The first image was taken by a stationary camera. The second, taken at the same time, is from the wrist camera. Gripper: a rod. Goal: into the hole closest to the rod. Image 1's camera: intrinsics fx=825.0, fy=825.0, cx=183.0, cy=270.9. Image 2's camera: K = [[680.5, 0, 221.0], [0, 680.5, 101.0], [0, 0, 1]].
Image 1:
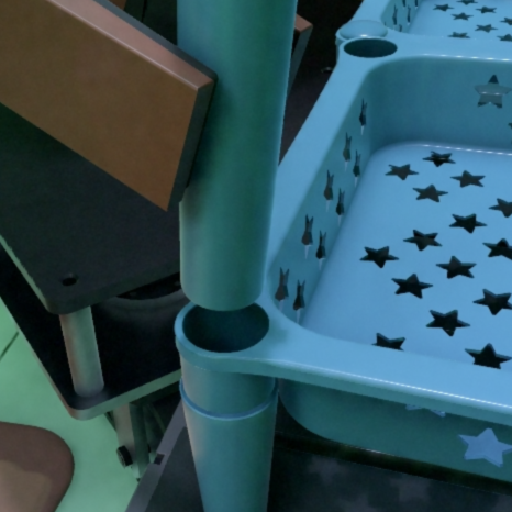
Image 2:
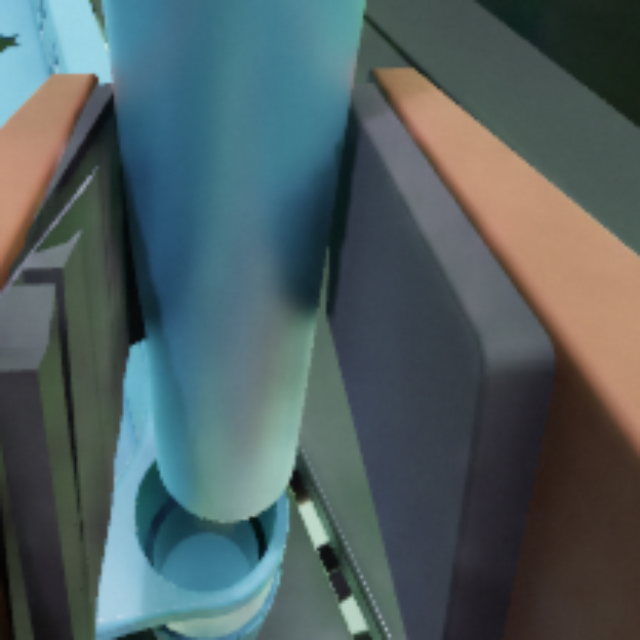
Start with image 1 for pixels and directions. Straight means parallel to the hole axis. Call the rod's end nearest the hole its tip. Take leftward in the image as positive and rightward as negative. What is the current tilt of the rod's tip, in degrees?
5°
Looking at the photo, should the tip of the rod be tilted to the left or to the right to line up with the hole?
To the right.
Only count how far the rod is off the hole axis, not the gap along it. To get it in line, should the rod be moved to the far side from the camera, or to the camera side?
To the far side from the camera, 3.2 mm.
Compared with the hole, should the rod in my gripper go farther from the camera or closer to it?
It should go farther from the camera.
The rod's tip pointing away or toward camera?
away
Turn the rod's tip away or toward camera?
toward
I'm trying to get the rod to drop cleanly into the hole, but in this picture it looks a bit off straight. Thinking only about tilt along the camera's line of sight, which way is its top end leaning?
Toward the camera
